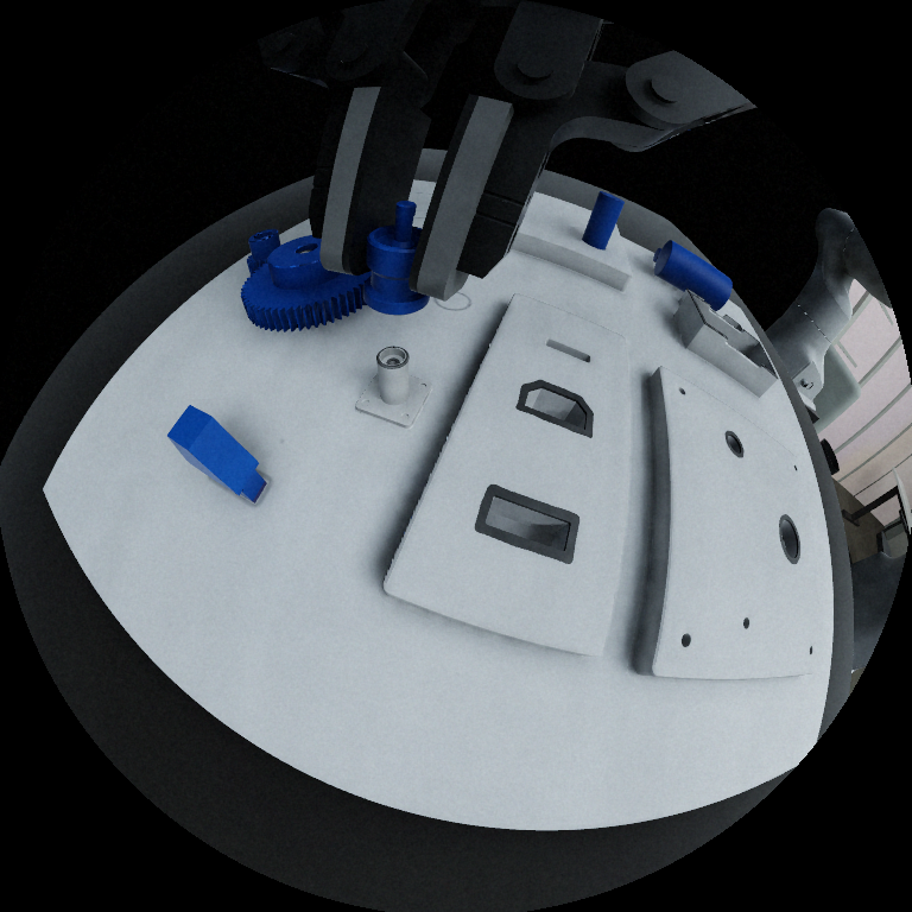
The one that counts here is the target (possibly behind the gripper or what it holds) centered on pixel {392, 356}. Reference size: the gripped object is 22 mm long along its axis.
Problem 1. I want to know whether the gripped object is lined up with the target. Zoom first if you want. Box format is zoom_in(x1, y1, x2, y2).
zoom_in(320, 170, 550, 400)
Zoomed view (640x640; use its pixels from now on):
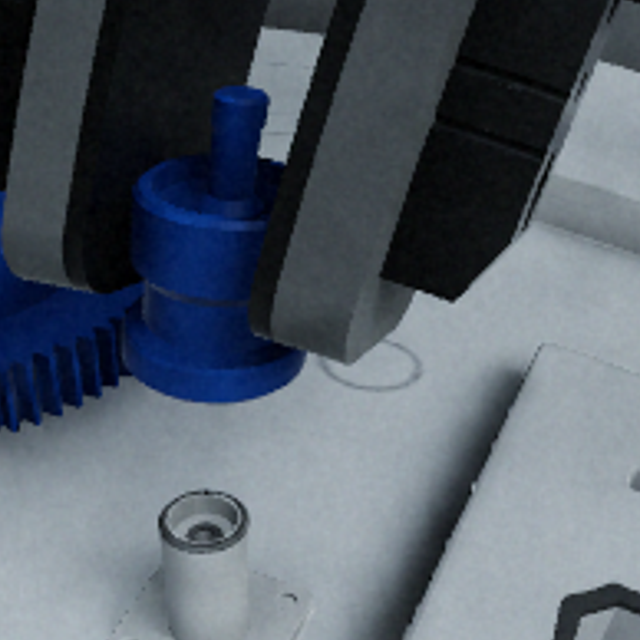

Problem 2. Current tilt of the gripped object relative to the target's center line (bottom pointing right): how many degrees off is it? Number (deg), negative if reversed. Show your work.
Bottom at (213, 353)
20 mm back along its center line: (238, 120)
If it were straight, that would be at (217, 116)
The difference has a component of 20.7 px right
At about 15.24 px/mm, that's 20.7 / 15.24 = 1.4 mm
Its upper end leans asin(1.4 / 20) = 4° that way, so its bottom points left
So: -4

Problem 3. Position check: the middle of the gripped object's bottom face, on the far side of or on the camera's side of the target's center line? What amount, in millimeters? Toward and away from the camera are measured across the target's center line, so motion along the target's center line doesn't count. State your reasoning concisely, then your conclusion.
Bottom at (213, 353), target at (203, 517)
Gap along the axis ≈ 17.0 mm
Pushed straight on, it lands at (215, 507)
Its miss has a component of 8.9 px away from the camera
Scale that way ≈ 7.24 px/mm
Offset = 8.9 / 7.24 = 1.2 mm
So: far side, 1.2 mm
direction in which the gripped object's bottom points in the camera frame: [-0.19, 0.46, 0.87]
